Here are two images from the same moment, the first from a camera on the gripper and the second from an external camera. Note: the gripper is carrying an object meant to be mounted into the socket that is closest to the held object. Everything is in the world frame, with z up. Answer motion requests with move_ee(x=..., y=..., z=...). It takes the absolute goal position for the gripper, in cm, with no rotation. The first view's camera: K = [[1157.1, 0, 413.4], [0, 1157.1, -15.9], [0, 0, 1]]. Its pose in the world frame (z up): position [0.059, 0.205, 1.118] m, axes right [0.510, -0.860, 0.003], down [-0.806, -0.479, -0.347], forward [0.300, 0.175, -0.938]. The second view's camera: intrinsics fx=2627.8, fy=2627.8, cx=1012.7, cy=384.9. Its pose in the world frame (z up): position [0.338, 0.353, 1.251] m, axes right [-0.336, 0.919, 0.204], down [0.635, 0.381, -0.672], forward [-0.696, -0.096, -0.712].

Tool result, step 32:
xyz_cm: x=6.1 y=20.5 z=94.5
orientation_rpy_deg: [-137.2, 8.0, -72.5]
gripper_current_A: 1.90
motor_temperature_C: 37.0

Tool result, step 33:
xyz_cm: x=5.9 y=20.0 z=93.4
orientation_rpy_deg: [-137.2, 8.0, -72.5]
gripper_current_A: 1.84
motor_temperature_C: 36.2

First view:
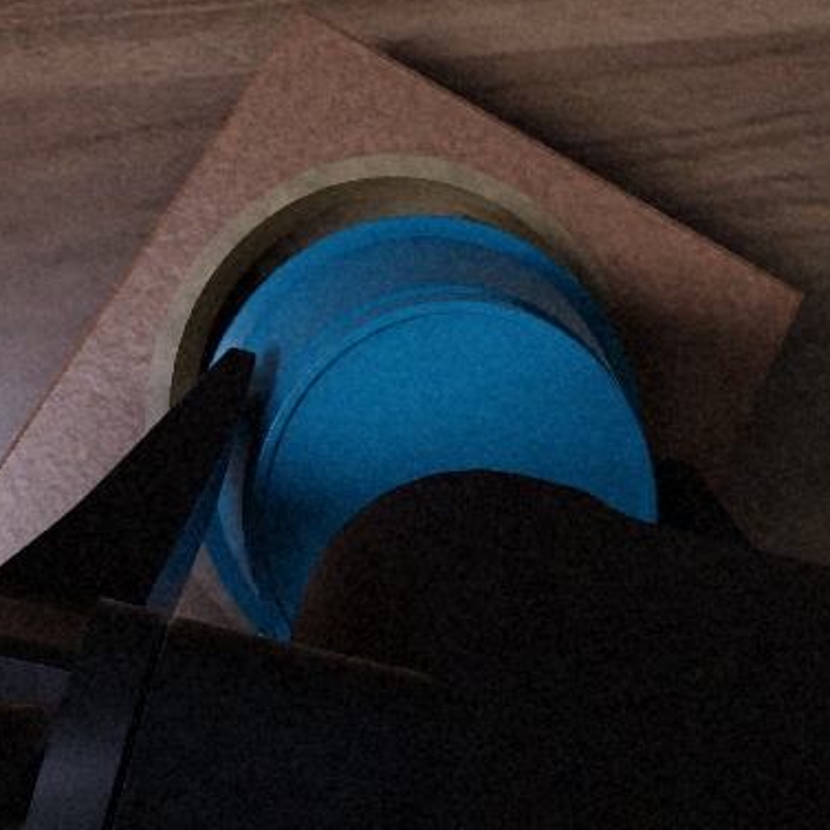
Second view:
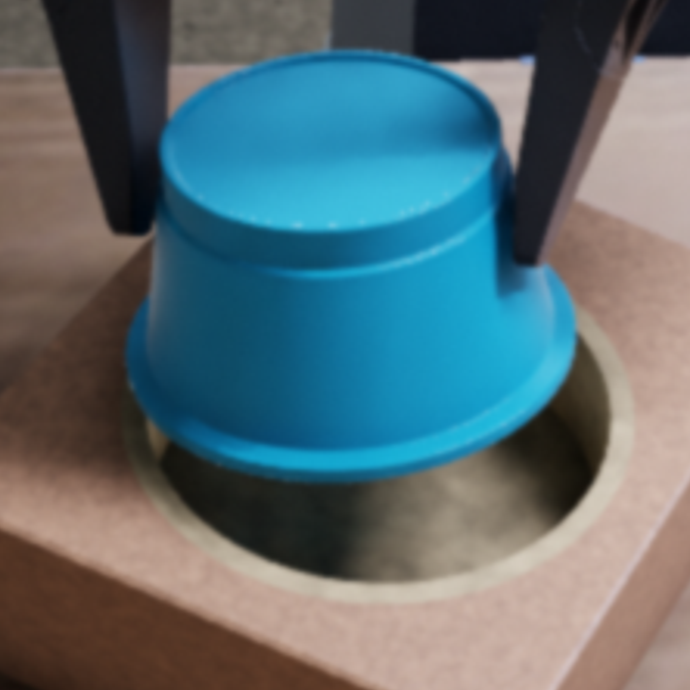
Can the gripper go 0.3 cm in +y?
move_ee(x=5.9, y=20.3, z=93.4)
